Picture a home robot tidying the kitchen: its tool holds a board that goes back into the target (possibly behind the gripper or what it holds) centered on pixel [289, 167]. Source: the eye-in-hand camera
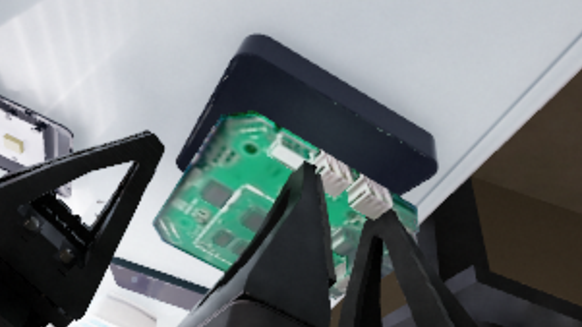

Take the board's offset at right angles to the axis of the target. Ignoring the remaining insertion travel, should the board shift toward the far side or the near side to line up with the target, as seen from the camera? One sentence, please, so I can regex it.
It should shift toward the near side.

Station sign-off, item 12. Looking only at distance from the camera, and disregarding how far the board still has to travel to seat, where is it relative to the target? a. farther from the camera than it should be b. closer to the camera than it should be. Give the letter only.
a

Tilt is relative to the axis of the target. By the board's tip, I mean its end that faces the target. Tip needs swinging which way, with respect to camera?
Toward the camera.

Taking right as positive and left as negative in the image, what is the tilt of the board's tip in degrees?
-4°
